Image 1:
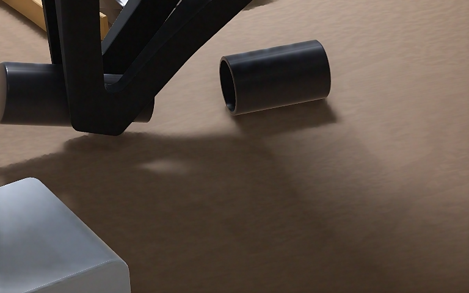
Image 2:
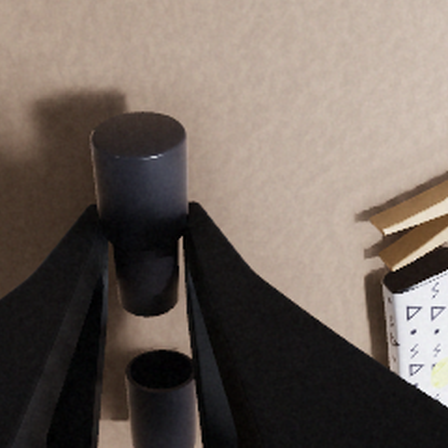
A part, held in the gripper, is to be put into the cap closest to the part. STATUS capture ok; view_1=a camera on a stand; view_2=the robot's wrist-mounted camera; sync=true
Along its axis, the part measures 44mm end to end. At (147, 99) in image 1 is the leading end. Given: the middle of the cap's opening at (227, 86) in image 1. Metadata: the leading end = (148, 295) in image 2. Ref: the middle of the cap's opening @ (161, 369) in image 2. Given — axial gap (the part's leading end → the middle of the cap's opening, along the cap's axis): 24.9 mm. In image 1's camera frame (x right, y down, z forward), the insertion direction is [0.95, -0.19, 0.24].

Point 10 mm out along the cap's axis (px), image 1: (194, 92)
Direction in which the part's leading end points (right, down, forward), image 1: [0.93, 0.03, 0.36]
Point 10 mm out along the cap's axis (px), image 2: (159, 340)
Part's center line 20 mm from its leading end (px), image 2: (144, 230)
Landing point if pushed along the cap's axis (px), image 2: (152, 374)
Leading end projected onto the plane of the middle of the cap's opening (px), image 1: (229, 83)
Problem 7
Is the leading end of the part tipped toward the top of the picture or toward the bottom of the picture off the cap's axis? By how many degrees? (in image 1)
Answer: Down, 12°
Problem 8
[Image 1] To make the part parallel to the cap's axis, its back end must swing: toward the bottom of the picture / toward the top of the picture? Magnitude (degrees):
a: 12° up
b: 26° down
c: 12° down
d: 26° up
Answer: c
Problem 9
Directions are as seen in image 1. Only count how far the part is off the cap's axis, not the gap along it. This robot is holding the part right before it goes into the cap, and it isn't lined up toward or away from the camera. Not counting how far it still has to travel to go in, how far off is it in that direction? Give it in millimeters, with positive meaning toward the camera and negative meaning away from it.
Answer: +2.6 mm
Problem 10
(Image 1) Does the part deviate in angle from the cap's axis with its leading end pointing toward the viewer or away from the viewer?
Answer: Away
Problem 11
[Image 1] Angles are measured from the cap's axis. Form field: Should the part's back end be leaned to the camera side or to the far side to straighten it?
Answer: The back end should be leaned 8° to the far side.
